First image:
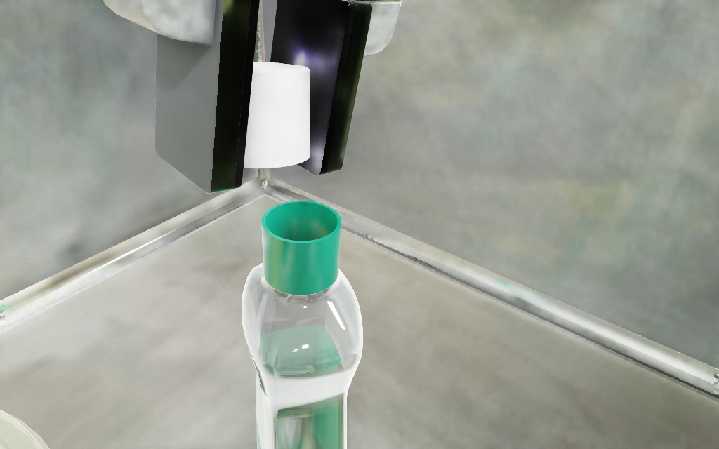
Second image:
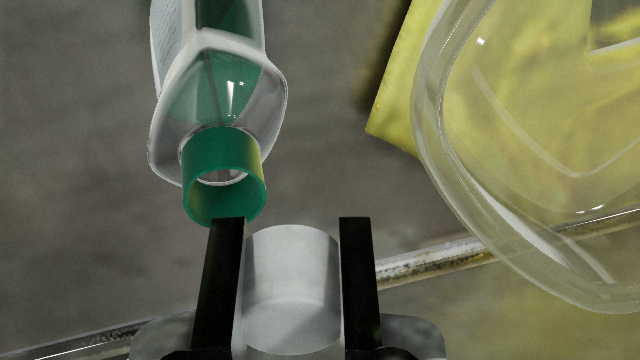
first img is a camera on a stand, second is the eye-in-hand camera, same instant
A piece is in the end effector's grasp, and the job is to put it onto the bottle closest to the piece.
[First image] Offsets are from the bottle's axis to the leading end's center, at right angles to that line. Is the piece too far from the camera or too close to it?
Too close to the camera, by 7.6 mm.

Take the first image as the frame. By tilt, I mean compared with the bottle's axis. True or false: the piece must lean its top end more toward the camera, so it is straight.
True

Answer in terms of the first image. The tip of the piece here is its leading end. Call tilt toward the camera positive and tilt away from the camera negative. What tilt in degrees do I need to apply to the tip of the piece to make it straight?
-12.1°

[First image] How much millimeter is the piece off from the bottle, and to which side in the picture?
10.2 mm to the left

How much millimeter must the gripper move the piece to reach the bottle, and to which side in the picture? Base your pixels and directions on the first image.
10.2 mm to the right

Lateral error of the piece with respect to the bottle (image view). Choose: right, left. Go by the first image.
Left
